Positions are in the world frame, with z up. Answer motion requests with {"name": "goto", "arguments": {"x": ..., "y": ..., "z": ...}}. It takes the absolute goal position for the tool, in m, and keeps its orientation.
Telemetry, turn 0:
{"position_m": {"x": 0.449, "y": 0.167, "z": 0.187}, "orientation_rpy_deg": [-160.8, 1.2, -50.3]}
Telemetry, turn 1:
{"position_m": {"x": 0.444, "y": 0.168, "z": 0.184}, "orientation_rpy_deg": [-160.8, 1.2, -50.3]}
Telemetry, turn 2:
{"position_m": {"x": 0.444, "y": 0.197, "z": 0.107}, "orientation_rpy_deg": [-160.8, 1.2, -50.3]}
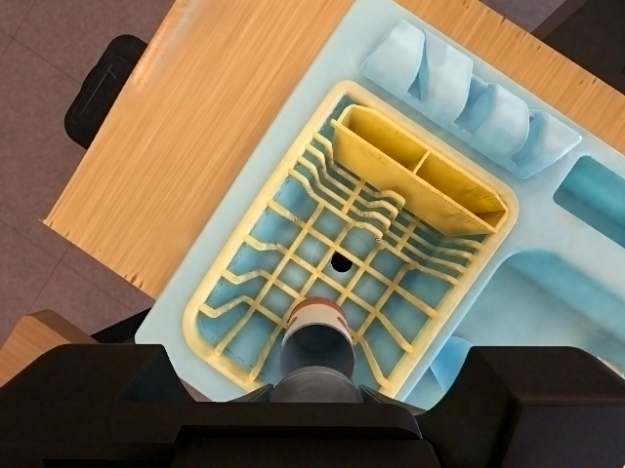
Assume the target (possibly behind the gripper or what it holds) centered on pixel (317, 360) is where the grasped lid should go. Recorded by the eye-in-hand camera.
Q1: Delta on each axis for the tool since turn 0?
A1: {"x": -0.005, "y": 0.030, "z": -0.080}
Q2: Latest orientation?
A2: [-160.8, 1.2, -50.3]
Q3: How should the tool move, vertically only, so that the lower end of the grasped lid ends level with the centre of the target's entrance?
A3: {"name": "goto", "arguments": {"x": 0.444, "y": 0.197, "z": 0.084}}
